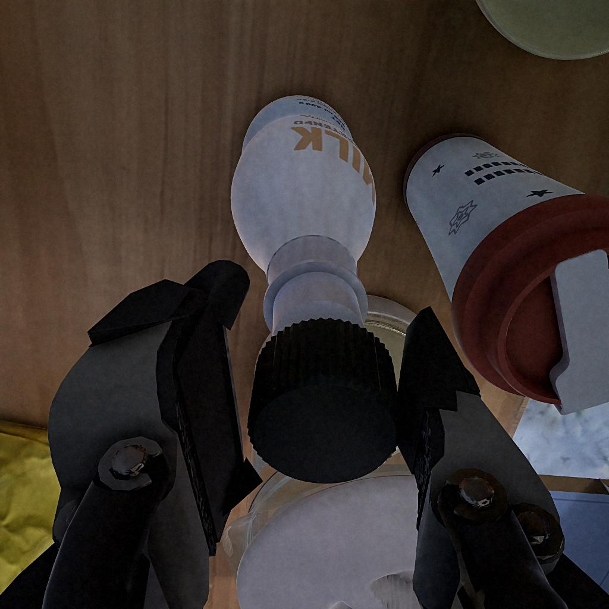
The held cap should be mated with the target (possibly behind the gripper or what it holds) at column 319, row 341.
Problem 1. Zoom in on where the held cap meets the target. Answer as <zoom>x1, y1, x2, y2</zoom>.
<zoom>200, 130, 530, 460</zoom>
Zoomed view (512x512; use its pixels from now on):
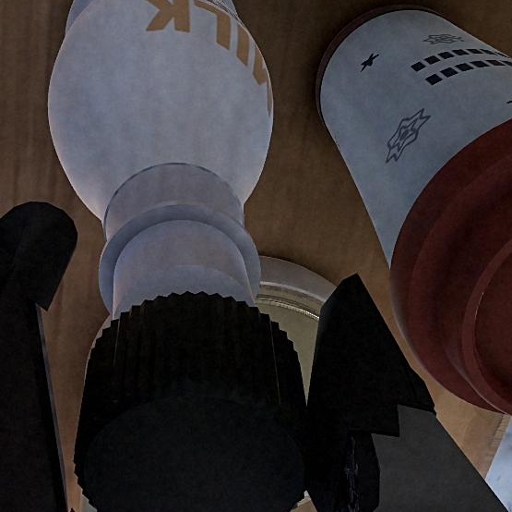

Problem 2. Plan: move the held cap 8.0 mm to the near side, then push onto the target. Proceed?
Not yet. That move goes the wrong way. Tilt the held cap's tail end 4.5 deg right and 4.4 deg to the near side, pivoting on its leading end. Shift the held cap 8.0 mm to the far side. Then push it straight on.

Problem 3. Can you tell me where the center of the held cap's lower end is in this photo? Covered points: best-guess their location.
(193, 377)

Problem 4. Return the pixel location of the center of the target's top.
(185, 328)

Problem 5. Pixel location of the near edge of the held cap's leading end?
(182, 291)

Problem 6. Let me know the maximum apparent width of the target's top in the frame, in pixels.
146

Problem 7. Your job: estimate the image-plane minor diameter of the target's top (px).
122

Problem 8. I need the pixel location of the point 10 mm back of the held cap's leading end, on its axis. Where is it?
(193, 425)

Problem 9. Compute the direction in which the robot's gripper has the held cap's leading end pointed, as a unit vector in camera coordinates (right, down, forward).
[0.03, -0.56, 0.83]

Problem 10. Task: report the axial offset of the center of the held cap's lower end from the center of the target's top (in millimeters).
25.2

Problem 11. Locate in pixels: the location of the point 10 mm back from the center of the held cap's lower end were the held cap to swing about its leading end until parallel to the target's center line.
(198, 420)

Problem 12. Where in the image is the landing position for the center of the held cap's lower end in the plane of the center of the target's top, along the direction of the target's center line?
(183, 290)
